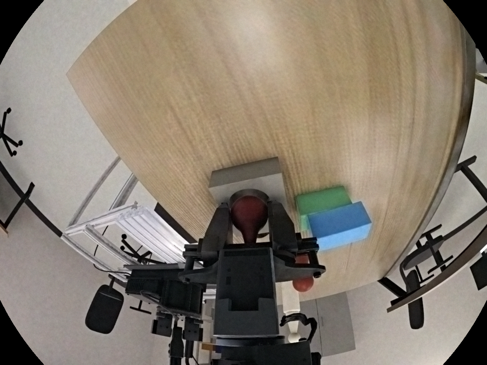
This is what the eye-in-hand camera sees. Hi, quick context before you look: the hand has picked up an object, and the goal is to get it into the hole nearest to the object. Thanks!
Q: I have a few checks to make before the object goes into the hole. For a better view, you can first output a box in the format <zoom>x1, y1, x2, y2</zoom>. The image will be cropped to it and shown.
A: <zoom>190, 180, 290, 280</zoom>
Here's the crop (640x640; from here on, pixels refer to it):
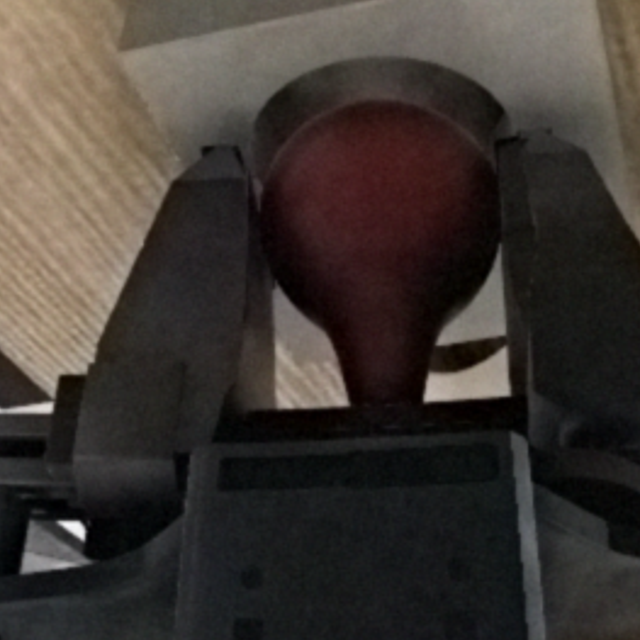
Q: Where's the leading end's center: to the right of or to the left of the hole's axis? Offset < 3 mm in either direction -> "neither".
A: neither
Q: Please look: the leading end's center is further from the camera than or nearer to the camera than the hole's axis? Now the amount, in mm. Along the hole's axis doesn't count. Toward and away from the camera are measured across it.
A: 1.8 mm nearer
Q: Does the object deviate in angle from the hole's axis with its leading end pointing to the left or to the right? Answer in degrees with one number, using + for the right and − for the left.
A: -1.1
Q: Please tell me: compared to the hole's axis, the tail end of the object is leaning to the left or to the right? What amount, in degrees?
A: 1.1° right
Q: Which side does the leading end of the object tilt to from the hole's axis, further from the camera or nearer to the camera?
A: further
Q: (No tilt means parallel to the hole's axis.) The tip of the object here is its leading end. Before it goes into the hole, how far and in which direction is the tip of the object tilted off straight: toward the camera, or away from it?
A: 3.2° away from the camera
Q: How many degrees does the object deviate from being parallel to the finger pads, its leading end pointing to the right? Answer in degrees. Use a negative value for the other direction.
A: -0.4
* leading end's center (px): (379, 171)
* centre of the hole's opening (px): (382, 154)
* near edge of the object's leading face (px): (379, 93)
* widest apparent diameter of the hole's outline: 266 px
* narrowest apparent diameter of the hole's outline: 179 px
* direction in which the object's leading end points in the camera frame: [0.00, -0.61, 0.79]
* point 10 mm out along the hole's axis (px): (382, 206)
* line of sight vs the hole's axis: 47.6°
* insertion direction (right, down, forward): [0.02, -0.66, 0.75]
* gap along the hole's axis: 4.9 mm
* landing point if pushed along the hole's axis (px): (379, 145)
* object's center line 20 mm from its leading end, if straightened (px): (379, 286)
